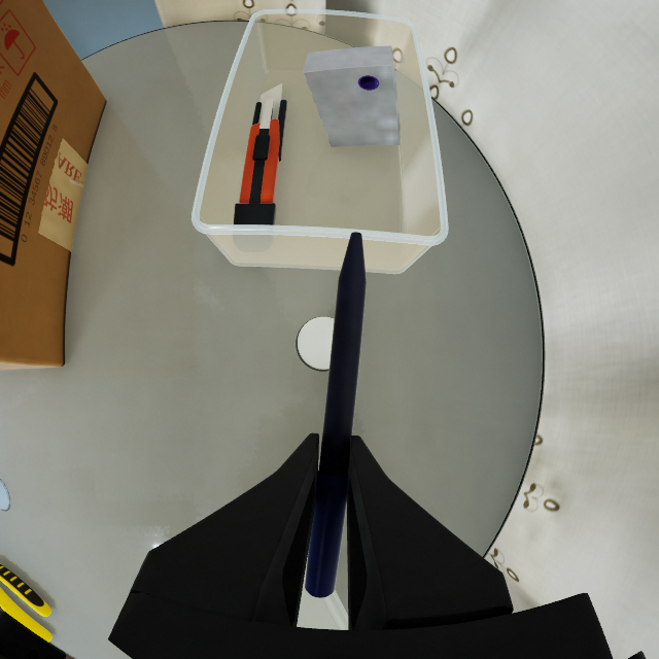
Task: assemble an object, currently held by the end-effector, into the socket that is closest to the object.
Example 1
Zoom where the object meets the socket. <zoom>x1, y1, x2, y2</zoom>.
<zoom>170, 30, 490, 350</zoom>
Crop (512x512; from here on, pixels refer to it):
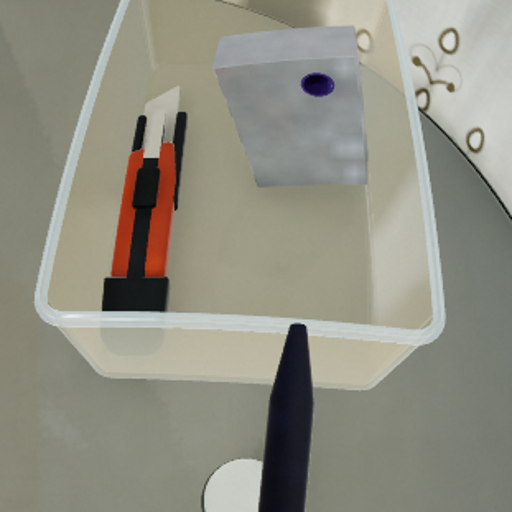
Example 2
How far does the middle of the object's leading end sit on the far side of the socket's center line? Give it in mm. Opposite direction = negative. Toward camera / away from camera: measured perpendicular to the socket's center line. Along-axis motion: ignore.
-4.1
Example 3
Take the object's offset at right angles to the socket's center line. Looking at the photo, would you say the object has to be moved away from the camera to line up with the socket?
Yes
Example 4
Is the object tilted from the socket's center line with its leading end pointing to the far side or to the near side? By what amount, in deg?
1.3° to the near side
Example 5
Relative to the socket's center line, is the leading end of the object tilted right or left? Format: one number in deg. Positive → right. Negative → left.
-0.2
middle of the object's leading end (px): (298, 322)
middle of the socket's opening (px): (317, 85)
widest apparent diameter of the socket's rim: 29 px
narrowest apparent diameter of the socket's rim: 20 px
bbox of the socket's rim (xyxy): [303, 74, 332, 95]
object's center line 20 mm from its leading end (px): (291, 407)
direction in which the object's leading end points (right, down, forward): [0.10, -0.99, 0.12]
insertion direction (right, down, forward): [0.10, -0.98, 0.14]
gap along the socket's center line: 87.4 mm
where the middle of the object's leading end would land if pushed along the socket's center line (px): (317, 75)
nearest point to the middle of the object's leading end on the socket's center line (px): (298, 330)
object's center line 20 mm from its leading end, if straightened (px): (291, 406)
